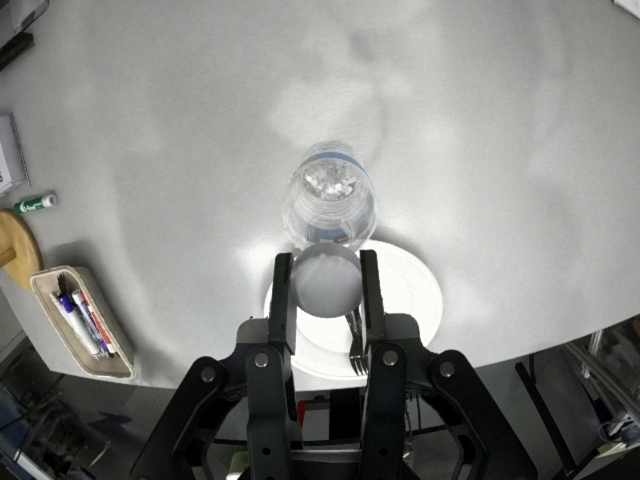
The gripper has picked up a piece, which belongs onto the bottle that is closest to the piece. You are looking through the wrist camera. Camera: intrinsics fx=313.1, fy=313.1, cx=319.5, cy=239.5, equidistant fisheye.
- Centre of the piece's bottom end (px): (327, 273)
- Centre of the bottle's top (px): (328, 244)
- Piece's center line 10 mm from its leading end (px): (326, 286)
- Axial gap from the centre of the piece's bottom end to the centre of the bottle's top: 25.5 mm
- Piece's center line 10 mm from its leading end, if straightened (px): (327, 286)
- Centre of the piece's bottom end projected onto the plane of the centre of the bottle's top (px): (328, 247)
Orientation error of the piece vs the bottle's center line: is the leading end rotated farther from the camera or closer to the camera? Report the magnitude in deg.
Closer, 0.7°
